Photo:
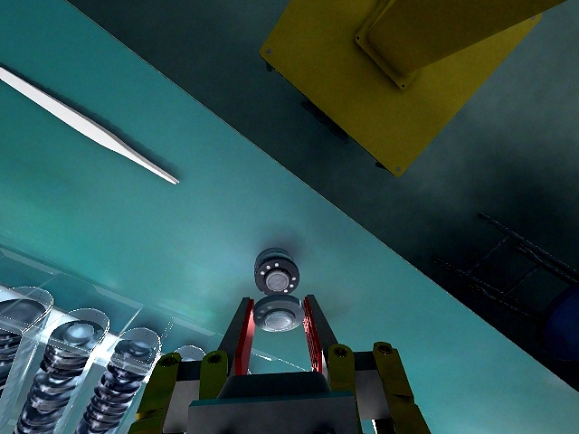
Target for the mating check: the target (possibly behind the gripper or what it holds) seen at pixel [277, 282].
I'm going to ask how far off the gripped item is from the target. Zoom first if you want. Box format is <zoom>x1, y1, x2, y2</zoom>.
<zoom>220, 240, 320, 340</zoom>
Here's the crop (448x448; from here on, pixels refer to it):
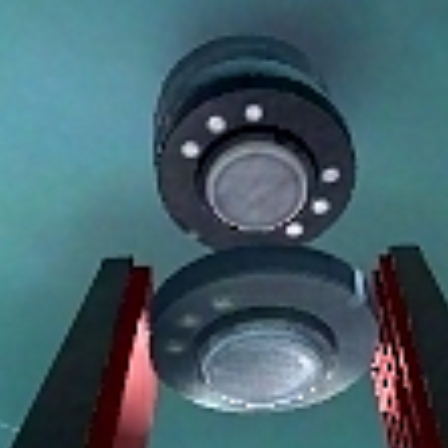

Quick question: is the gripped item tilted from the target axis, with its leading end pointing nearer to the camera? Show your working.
If it were straight, the gripped item would be seen about 41° from end-on
It's seen about 55° from end-on
Its back end leans 55 - 41 = 14° further from the camera, so its leading end points nearer to the camera
So: Yes

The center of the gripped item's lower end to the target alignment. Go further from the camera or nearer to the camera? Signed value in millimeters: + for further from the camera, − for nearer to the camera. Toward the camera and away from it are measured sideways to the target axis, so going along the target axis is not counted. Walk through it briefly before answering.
Leading end at (263, 316), target at (257, 191)
Gap along the axis ≈ 23.3 mm
Pushed straight on, it lands at (260, 223)
Its miss has a component of 32.4 px further from the camera
Scale that way ≈ 4.77 px/mm
Offset = 32.4 / 4.77 = 6.8 mm
So: -6.8

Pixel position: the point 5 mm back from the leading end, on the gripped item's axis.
(264, 345)

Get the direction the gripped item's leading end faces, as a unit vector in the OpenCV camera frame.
[-0.07, -0.54, 0.84]

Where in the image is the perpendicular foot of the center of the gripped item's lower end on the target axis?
(260, 281)
